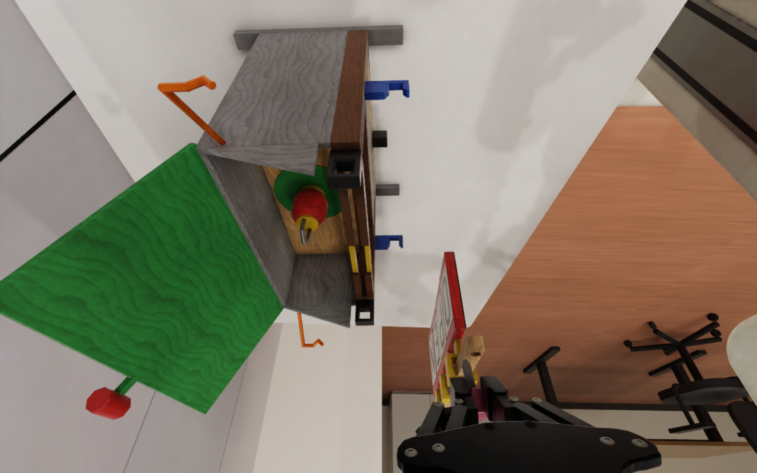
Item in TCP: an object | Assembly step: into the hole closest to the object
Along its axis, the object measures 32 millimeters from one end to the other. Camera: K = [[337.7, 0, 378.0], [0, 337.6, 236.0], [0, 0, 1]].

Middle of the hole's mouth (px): x=475, y=354
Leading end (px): x=464, y=359
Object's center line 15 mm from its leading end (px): x=470, y=385
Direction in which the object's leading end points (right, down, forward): [-0.03, -0.68, 0.73]
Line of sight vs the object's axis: 64°
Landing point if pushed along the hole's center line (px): x=464, y=356
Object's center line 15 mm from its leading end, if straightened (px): x=468, y=386
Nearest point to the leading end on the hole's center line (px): x=475, y=357

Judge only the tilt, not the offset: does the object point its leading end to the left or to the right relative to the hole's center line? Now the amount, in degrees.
4° left

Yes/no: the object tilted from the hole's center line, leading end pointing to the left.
Yes

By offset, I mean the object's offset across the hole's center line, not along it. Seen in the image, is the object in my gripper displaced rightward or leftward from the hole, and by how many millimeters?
Leftward, 6.3 mm

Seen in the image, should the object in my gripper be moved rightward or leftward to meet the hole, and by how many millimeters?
Rightward, 6.3 mm

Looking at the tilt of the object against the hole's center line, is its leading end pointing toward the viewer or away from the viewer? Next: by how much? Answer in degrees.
8° away

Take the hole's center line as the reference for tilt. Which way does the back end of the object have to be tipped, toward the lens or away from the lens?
Away from the lens

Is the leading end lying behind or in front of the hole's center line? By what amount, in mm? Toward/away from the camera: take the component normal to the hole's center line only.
1.6 mm behind
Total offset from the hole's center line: 6.5 mm
